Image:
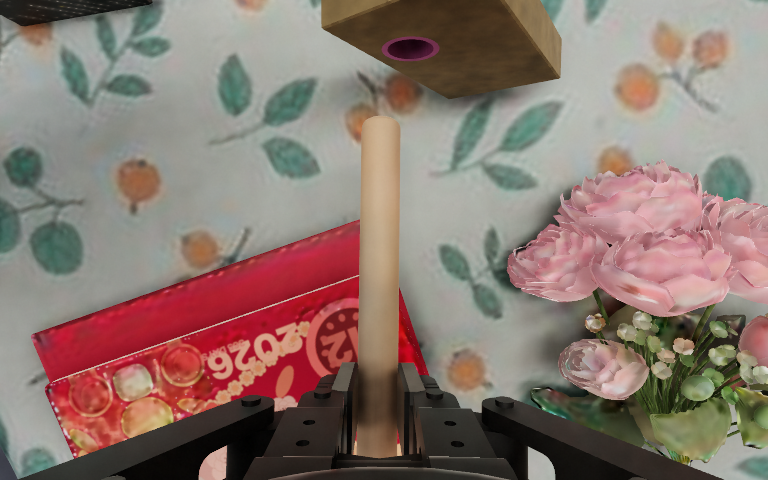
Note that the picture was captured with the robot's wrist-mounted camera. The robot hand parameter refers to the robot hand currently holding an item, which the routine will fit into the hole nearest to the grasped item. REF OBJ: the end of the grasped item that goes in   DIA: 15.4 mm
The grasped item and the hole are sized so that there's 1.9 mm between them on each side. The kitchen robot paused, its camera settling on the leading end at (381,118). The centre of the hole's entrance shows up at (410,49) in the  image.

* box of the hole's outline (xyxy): [387, 39, 433, 59]
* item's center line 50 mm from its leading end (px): (379,244)
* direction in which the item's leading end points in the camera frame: [0.01, -1.00, 0.06]
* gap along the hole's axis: 31 mm
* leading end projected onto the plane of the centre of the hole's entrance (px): (381,38)

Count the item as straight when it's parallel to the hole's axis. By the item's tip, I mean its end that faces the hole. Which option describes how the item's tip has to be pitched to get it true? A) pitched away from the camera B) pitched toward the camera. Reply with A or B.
B

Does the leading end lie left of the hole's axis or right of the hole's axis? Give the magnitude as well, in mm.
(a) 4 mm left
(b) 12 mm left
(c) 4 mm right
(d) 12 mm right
b

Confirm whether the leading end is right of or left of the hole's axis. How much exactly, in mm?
left, 12 mm

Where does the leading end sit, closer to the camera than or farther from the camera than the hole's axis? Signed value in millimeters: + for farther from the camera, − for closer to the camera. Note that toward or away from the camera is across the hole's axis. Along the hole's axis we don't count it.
-11

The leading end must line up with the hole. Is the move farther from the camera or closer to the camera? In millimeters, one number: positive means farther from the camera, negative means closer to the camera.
11
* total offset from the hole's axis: 16 mm
